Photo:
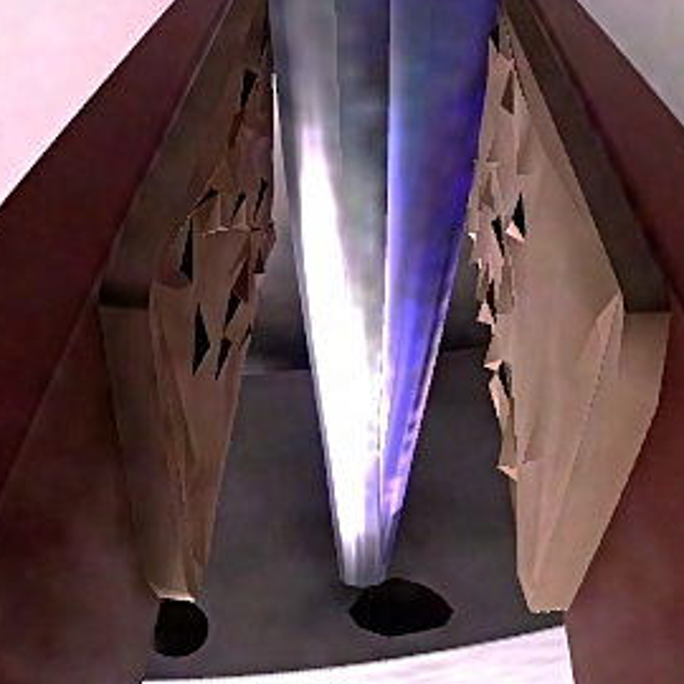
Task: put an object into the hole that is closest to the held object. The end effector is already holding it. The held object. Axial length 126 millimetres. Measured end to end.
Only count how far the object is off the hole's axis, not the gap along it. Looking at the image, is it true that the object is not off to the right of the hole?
Yes
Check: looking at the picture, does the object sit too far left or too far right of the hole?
Too far left
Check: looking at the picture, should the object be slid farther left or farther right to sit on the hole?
Farther right
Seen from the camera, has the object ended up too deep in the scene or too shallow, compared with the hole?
Too deep
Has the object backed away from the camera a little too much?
Yes
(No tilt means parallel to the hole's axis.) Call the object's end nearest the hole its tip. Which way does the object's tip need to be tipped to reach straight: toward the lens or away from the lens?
Away from the lens, by 4°.
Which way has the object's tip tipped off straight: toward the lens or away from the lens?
Toward the lens, by 4°.
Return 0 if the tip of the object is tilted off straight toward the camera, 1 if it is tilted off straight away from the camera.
0
